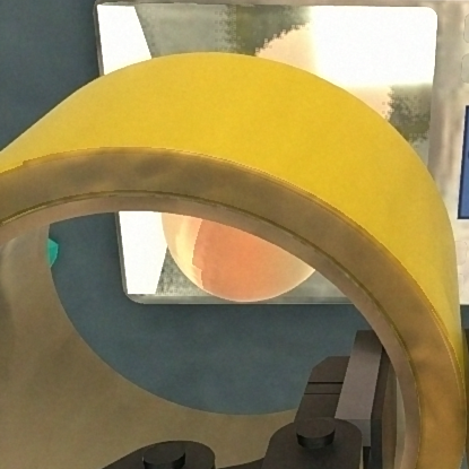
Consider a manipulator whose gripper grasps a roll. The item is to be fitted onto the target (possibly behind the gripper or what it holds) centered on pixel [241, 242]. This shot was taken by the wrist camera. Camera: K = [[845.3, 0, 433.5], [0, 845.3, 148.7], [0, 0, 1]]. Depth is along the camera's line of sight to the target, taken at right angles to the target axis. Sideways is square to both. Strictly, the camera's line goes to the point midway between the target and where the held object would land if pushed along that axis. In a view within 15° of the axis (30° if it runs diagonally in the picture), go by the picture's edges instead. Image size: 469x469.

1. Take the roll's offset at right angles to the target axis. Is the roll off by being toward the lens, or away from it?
Toward the lens, 6 mm.
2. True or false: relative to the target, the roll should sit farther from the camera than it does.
True
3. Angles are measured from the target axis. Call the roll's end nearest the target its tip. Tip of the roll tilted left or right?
Right
